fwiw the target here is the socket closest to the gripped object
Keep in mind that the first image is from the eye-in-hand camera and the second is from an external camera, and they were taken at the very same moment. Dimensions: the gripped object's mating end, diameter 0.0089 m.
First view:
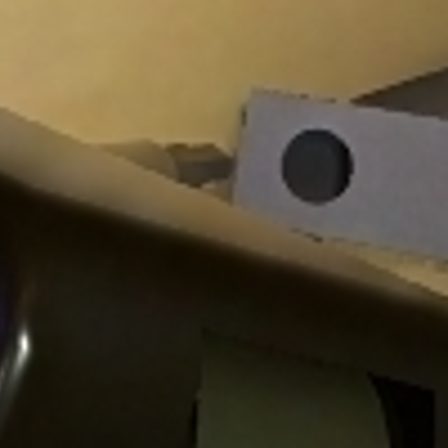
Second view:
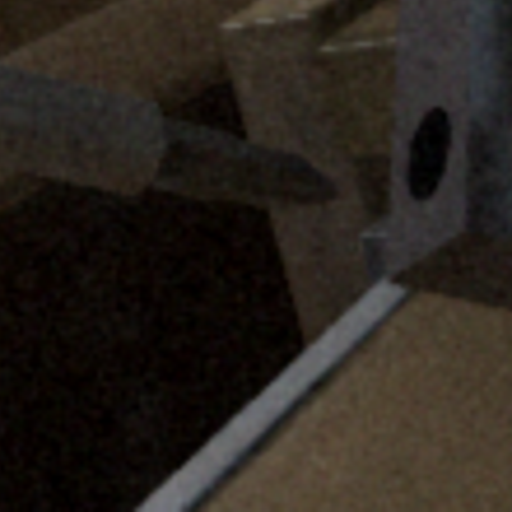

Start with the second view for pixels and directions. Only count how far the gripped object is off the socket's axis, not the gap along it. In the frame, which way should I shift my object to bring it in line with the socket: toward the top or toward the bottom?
top
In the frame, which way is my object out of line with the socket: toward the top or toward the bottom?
bottom
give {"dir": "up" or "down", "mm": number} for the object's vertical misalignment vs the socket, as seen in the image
{"dir": "down", "mm": 6.2}
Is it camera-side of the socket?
Yes.
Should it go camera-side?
No.
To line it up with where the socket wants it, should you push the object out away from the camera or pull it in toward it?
Push out
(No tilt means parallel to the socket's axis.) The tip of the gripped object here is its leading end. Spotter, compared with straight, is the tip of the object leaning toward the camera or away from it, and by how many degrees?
Away from the camera, 9.1°
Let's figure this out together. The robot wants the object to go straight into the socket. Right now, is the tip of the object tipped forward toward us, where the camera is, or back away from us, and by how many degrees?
Back away from us, 9.1 degrees.
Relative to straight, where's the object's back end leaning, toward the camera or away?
It's leaning toward the camera.
